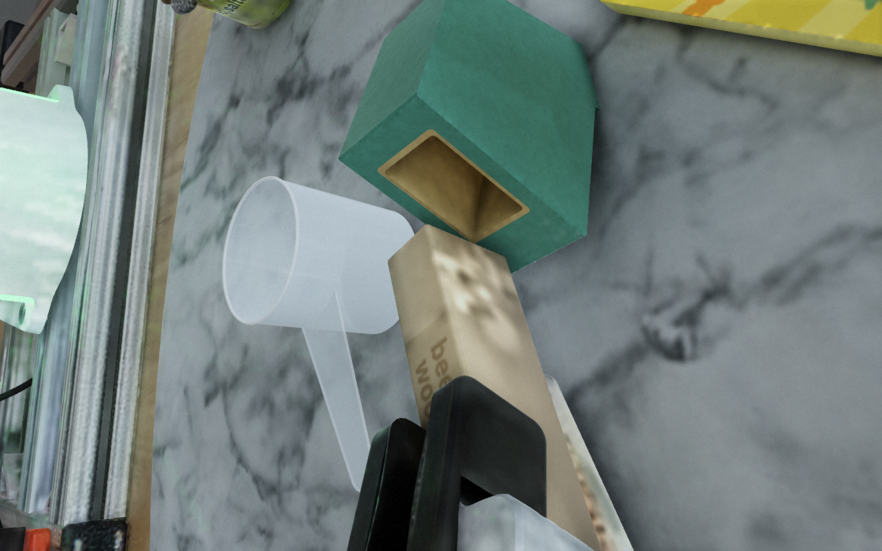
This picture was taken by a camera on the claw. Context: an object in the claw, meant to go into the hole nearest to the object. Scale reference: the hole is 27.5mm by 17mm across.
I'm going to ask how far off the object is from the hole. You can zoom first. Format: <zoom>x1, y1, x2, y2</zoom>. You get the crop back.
<zoom>230, 100, 610, 480</zoom>
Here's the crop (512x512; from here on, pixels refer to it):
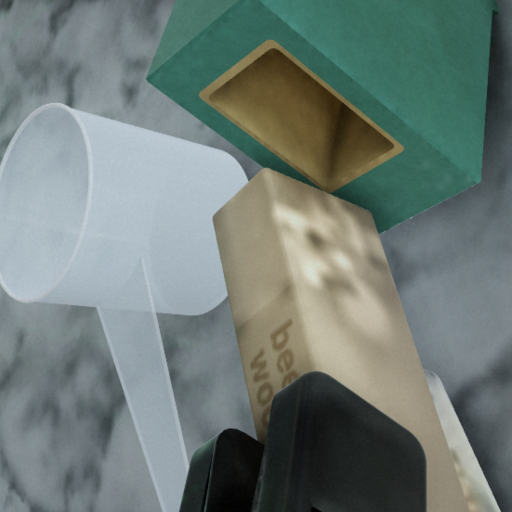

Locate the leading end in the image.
(292, 212)

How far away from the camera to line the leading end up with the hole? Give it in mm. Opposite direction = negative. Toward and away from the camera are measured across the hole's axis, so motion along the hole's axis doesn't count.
-13.0

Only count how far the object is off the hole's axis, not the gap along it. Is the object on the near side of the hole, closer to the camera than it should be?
No

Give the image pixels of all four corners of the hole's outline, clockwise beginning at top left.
(206, 97), (273, 46), (396, 146), (326, 188)

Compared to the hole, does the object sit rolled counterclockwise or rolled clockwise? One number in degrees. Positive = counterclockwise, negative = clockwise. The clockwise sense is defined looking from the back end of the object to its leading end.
1

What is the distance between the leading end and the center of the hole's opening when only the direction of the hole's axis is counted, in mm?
8.6

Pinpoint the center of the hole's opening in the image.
(301, 122)

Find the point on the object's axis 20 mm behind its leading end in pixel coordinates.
(318, 309)

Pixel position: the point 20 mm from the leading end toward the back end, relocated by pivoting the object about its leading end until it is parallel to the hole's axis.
(271, 308)

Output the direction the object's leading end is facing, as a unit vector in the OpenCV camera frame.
[-0.20, -0.78, 0.59]

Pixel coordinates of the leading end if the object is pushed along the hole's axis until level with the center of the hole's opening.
(300, 175)

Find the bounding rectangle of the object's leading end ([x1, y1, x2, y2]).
[209, 163, 372, 255]
